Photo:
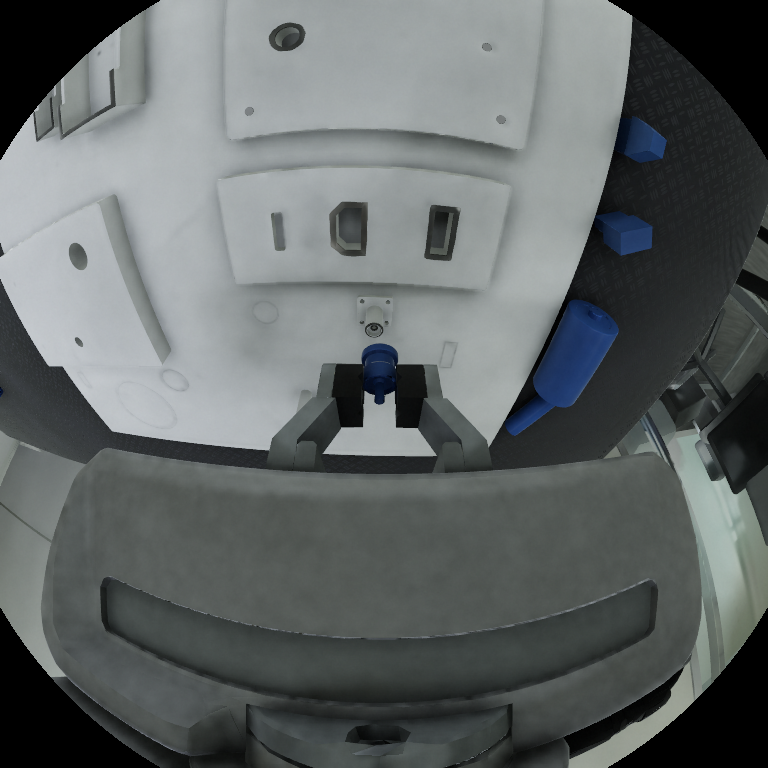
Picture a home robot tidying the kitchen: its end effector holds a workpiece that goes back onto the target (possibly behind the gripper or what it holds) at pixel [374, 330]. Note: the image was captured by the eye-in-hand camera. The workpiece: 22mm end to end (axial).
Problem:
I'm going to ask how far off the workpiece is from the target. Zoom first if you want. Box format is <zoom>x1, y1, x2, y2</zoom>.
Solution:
<zoom>300, 280, 460, 440</zoom>
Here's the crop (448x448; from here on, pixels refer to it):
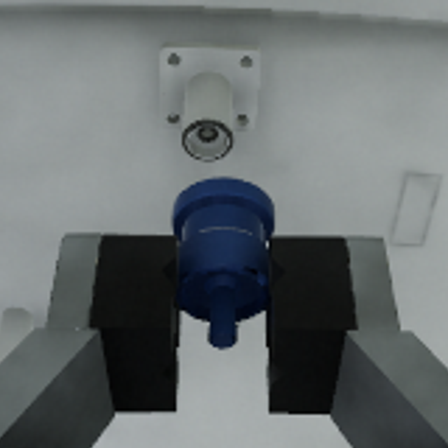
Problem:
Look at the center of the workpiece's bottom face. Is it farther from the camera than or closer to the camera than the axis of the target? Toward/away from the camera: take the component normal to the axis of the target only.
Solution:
Closer
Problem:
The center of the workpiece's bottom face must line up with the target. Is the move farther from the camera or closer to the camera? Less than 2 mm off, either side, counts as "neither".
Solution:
Farther
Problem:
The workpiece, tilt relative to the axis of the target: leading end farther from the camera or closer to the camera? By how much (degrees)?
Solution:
Closer, 7°
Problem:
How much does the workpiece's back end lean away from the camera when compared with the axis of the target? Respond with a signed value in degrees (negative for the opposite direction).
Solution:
7
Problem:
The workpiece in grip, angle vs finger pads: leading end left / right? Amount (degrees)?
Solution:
0°
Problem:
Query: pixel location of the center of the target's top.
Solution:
[207, 142]
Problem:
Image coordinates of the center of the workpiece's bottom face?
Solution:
[223, 210]
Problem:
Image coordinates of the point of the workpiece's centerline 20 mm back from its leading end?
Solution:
[222, 328]
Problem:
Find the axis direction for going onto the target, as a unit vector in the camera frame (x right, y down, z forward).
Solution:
[-0.01, -0.73, 0.69]
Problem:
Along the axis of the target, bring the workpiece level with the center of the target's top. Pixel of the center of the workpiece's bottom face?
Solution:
[223, 127]
